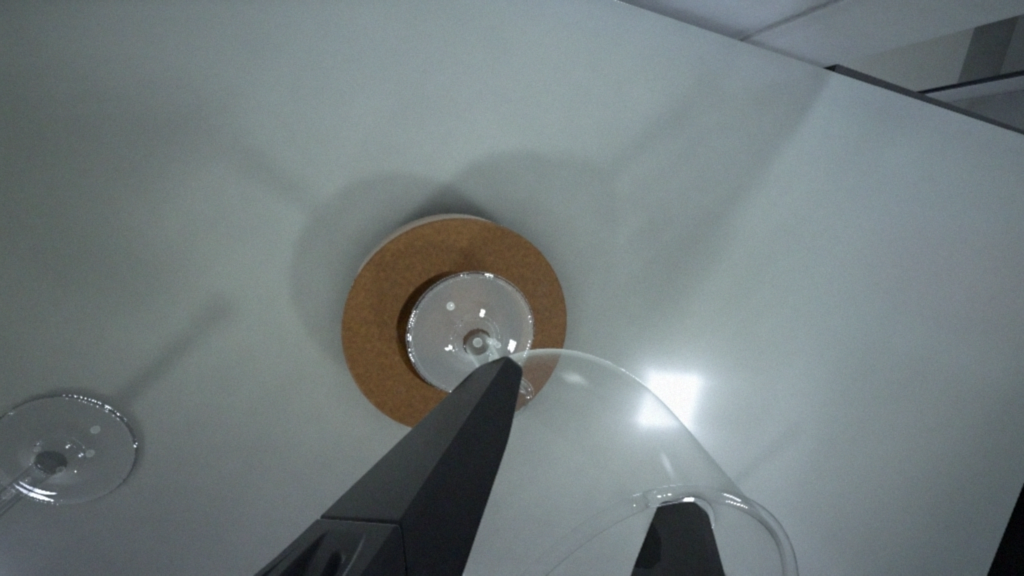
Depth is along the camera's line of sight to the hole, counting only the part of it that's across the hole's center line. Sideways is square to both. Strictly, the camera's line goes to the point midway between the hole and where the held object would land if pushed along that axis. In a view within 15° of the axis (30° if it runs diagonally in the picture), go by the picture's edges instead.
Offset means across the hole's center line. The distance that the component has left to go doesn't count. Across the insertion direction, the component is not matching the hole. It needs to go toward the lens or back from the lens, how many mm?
Back from the lens, 3.0 mm.

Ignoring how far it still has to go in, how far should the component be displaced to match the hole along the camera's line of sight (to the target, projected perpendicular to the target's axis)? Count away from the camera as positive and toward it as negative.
+3.0 mm

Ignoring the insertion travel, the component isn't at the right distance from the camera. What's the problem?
It's too close to the camera.

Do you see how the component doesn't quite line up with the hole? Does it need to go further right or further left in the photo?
It needs to go further left.

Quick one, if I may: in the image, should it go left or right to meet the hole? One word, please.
left

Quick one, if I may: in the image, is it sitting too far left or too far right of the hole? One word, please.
right
